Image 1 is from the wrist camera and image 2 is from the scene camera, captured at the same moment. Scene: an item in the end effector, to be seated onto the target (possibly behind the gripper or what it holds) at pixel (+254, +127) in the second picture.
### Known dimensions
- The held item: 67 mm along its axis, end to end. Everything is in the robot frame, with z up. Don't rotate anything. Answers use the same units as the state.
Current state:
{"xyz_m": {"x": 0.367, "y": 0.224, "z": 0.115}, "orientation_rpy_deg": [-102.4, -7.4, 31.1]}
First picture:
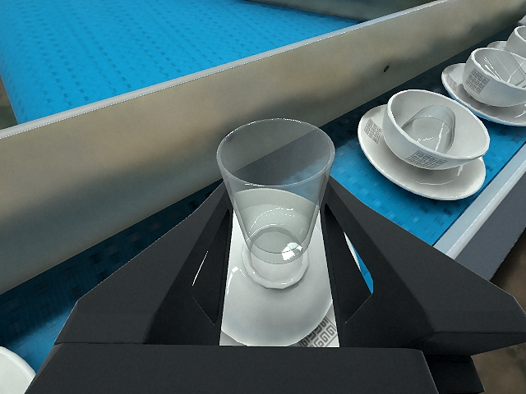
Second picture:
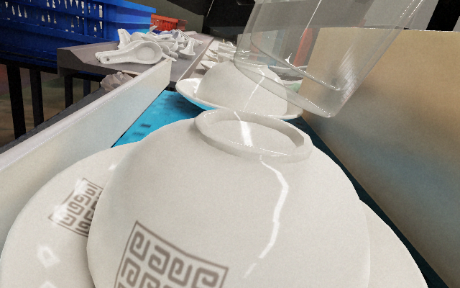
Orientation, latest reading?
[-102.4, -7.4, 31.1]
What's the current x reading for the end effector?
0.367 m
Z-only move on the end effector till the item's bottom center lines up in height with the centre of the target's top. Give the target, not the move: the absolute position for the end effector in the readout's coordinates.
{"x": 0.367, "y": 0.224, "z": 0.099}
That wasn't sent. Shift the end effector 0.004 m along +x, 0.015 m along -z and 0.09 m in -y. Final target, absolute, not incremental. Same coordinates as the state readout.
{"x": 0.371, "y": 0.134, "z": 0.100}
